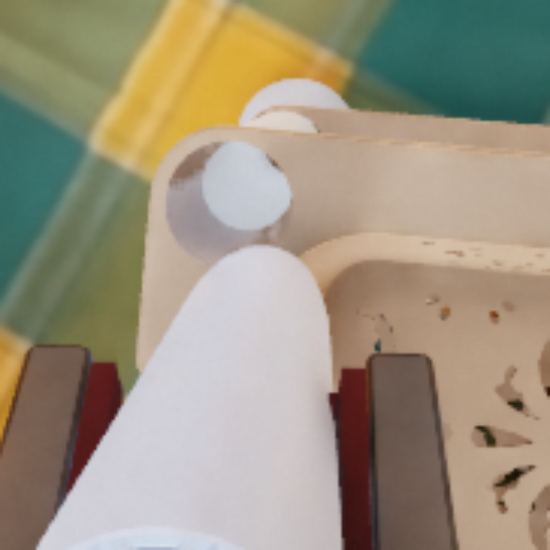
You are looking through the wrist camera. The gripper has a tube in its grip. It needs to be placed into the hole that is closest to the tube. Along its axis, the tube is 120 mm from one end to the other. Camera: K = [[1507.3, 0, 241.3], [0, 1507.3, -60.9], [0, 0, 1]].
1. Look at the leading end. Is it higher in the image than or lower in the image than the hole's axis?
Lower

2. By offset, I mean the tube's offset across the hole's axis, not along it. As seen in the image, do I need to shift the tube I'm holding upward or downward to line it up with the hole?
upward
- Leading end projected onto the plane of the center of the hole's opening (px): [262, 302]

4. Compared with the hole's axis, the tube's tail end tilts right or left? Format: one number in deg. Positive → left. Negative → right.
-1
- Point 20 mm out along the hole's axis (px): [213, 221]
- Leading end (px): [261, 306]
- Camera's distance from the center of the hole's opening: 19.6 cm
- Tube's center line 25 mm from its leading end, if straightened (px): [246, 342]
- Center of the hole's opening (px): [228, 205]

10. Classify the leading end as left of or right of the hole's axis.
Right

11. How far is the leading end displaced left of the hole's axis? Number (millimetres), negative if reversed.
-4.4

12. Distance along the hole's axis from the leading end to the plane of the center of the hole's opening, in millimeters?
Can't tell exactly from nearly end-on: probably 0 to 20 mm. A side view would help.
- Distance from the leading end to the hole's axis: 13.0 mm
